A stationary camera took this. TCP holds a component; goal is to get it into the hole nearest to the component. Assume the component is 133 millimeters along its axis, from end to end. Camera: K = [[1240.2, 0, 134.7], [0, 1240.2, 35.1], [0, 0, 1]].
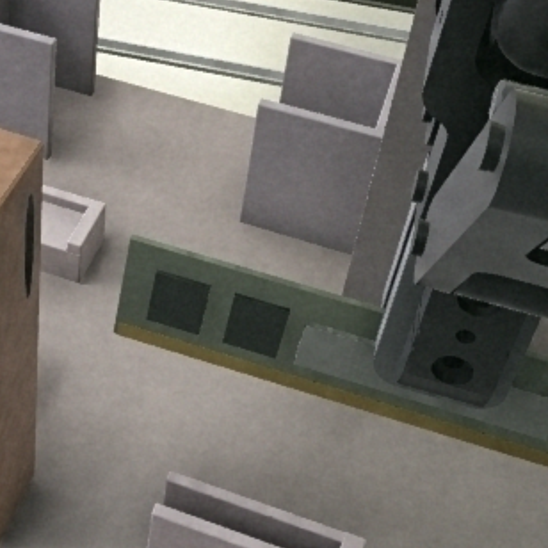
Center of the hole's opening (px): (29, 247)
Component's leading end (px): (121, 284)
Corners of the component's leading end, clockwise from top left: (131, 233), (114, 327), (112, 333), (129, 239)
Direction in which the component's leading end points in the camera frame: [-0.96, -0.26, 0.14]

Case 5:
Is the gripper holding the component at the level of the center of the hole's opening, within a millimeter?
No
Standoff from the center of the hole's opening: 18 mm
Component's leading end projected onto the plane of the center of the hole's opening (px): (32, 255)
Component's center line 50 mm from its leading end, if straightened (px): (394, 373)

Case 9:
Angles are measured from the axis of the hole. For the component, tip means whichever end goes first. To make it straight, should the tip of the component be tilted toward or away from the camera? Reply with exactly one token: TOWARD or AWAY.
AWAY

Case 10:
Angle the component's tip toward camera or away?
away

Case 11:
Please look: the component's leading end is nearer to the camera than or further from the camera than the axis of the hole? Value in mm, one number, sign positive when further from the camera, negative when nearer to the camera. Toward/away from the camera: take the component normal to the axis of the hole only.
4

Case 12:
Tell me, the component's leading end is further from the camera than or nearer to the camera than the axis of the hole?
Further

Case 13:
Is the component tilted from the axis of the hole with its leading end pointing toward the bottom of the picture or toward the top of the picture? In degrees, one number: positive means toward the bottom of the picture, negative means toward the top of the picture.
1

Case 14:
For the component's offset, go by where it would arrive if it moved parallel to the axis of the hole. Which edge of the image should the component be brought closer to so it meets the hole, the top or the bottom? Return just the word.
top

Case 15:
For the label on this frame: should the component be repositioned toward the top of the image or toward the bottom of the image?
Top
